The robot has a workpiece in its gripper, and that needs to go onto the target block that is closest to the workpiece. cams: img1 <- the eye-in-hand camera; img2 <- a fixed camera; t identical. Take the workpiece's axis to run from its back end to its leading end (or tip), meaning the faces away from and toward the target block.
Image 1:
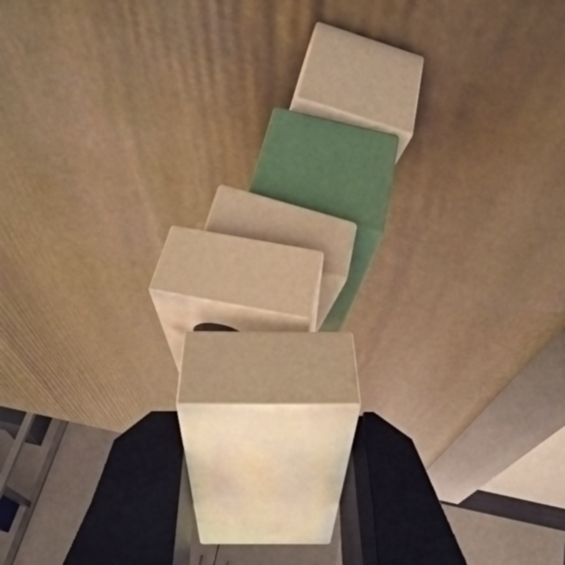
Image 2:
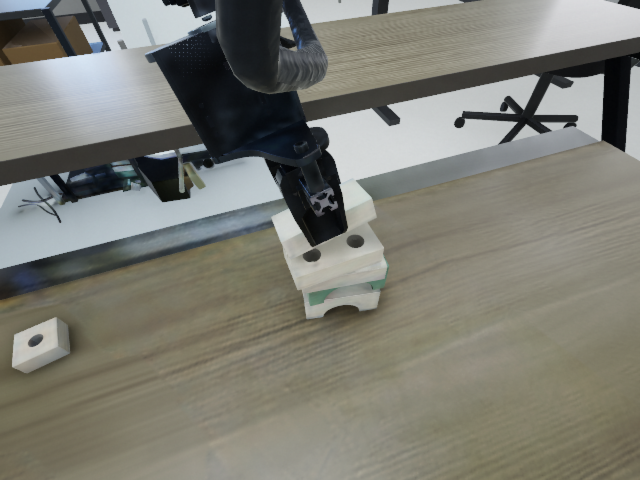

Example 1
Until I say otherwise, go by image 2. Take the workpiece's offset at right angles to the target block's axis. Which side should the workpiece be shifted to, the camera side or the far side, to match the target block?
The camera side, 7.8 mm.
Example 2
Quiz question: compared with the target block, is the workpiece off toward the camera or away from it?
Away from it
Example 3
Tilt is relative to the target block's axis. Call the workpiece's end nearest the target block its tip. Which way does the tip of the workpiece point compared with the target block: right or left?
Right
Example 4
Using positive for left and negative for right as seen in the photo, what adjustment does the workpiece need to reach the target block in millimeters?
-3.7 mm
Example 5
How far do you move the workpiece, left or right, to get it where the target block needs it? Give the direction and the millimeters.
3.7 mm right
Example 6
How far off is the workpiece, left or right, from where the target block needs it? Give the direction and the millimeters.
3.7 mm left
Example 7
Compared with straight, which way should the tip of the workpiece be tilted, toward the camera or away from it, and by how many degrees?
Away from the camera, 7.3°
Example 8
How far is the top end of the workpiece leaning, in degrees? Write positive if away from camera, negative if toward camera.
+7.3°
